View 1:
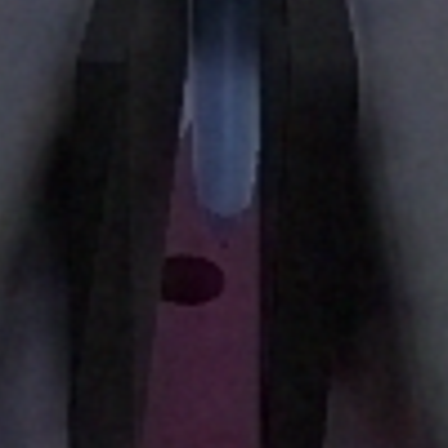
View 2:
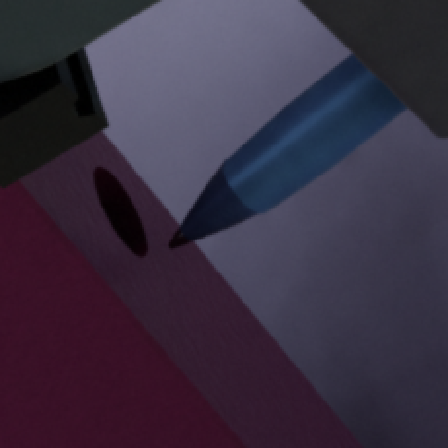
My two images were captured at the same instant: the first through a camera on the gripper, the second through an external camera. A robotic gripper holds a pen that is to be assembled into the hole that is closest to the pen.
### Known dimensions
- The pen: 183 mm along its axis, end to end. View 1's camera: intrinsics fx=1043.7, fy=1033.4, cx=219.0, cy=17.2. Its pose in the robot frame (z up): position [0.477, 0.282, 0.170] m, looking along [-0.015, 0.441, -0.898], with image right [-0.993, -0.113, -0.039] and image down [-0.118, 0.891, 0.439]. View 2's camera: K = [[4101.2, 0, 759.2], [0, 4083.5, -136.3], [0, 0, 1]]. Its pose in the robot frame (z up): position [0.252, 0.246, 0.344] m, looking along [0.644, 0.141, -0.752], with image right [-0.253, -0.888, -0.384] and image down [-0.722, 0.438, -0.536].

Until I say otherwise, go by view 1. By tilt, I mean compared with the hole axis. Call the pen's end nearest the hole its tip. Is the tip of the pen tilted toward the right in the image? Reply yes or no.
yes
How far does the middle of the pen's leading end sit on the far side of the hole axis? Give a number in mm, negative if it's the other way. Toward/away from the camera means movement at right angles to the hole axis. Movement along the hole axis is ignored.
2.8
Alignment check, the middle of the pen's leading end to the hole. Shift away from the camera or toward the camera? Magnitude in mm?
toward, 2.8 mm
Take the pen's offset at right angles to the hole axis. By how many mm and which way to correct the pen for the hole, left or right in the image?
3.9 mm left
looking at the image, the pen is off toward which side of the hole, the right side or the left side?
the right side
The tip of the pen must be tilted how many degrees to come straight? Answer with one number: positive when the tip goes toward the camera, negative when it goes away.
+11.8°
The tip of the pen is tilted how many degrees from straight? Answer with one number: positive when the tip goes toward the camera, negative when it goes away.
-11.8°
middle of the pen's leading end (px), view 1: (223, 248)
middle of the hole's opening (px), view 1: (186, 279)
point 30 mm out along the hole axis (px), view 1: (202, 47)
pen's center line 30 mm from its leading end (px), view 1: (223, 47)
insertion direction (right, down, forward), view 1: [-0.07, 0.89, 0.44]
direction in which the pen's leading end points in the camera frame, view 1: [0.00, 0.79, 0.61]
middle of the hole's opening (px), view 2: (121, 211)
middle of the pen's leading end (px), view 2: (170, 246)
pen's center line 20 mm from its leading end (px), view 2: (338, 111)
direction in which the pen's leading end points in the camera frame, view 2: [-0.76, 0.61, 0.22]
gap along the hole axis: 2.6 mm
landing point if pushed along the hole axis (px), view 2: (145, 260)
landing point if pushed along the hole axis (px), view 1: (221, 266)
